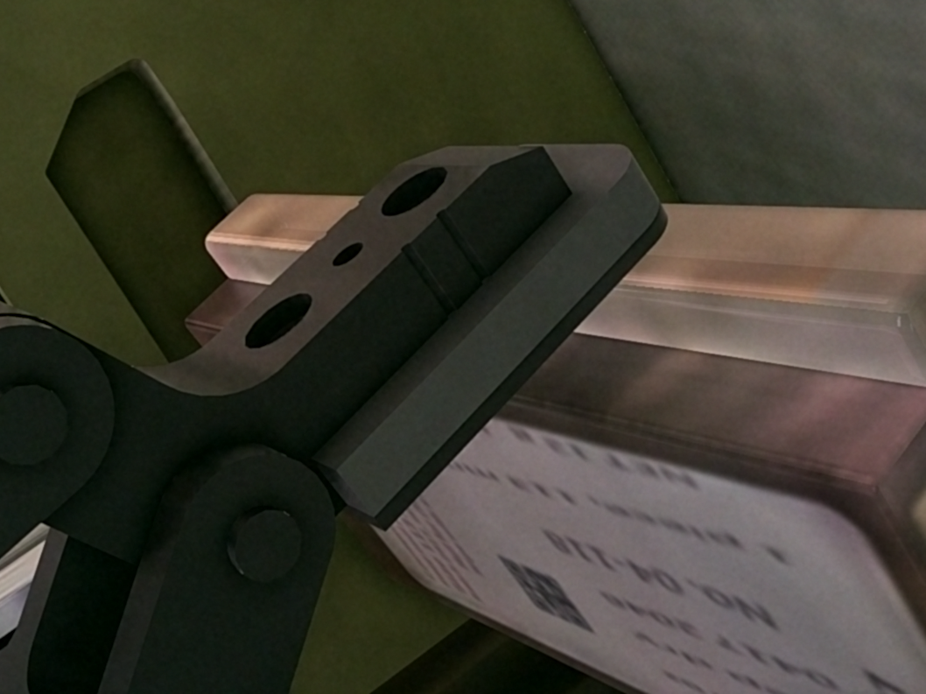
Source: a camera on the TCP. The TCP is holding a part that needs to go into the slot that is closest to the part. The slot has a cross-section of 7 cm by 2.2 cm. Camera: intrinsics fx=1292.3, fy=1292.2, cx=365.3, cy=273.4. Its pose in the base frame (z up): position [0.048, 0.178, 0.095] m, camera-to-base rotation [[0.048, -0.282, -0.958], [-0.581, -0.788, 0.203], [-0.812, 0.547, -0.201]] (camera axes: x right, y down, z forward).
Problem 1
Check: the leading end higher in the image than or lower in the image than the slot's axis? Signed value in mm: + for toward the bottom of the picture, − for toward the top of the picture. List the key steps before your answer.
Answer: Leading end at [338, 408], slot at [206, 287]
Gap along the axis ≈ 9.2 mm
Pushed straight in, it lands at [324, 400]
Its miss has a component of 115.8 px toward the bottom of the picture
Scale that way ≈ 6.43 px/mm
Offset = 115.8 / 6.43 = 18.0 mm
So: 18.0

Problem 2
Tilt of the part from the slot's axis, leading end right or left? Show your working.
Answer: Leading end at [338, 408]
50 mm back along its center line: [549, 470]
If it were straight, that would be at [445, 468]
The difference has a component of 110.3 px right
At about 8.15 px/mm, that's 110.3 / 8.15 = 13.5 mm
Its rear end leans asin(13.5 / 50) = 16° that way, so its leading end points left
So: Left

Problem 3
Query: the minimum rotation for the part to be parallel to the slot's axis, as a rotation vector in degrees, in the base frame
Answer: [-5, -12, 10]

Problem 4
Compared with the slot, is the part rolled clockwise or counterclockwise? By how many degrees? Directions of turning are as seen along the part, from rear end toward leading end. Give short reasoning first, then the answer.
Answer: Across its leading end, its midline runs from [290, 457] to [384, 360]
Matched to the slot, that would run from [285, 450] to [388, 367]
So it's rolled about 8° counterclockwise
So: Counterclockwise, 8°

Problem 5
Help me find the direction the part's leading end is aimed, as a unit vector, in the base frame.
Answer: [-0.83, 0.52, 0.21]

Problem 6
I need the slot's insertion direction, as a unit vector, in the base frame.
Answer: [-0.93, 0.38, 0.00]

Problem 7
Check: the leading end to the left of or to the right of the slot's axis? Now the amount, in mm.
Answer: Right, 18.5 mm

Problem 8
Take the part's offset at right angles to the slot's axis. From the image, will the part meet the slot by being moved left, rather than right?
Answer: Yes

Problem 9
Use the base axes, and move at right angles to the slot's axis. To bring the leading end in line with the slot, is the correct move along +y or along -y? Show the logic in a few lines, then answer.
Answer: Move right ≈ -18.5 mm, along [-0.20, -0.50, -0.84]
Move toward the bottom of the picture ≈ -18.0 mm, along [-0.32, -0.78, 0.54]
y: -18.5 × -0.5 + -18.0 × -0.78 = 23.3 mm
So: +y

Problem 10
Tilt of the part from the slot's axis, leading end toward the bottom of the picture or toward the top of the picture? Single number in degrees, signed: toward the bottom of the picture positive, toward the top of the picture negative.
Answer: -1
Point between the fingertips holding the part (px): [772, 471]
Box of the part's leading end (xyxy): [185, 194, 486, 576]
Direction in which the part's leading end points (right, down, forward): [-0.51, -0.06, 0.86]
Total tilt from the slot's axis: 16°
